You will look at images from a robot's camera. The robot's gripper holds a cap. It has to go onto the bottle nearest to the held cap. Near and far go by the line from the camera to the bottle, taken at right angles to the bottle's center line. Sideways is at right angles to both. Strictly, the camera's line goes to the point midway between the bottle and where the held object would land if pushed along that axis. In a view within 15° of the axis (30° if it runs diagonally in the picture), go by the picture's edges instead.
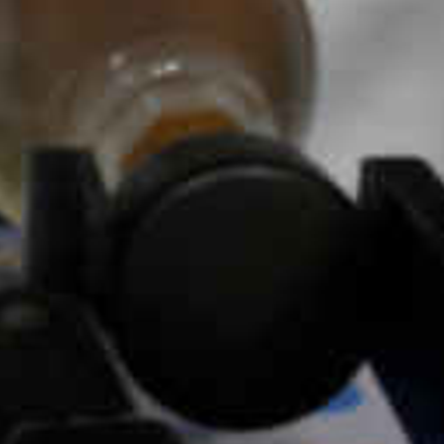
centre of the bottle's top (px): (197, 187)
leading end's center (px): (224, 262)
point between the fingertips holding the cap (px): (221, 226)
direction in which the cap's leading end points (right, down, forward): [-0.04, -0.07, 1.00]
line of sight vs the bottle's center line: 21°
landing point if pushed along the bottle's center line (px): (175, 175)
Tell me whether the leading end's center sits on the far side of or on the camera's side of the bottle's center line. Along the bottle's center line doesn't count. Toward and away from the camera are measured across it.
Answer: camera's side
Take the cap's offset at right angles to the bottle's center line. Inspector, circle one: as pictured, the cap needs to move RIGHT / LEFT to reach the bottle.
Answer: Right
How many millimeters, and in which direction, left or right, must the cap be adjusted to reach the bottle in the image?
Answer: 2 mm, right
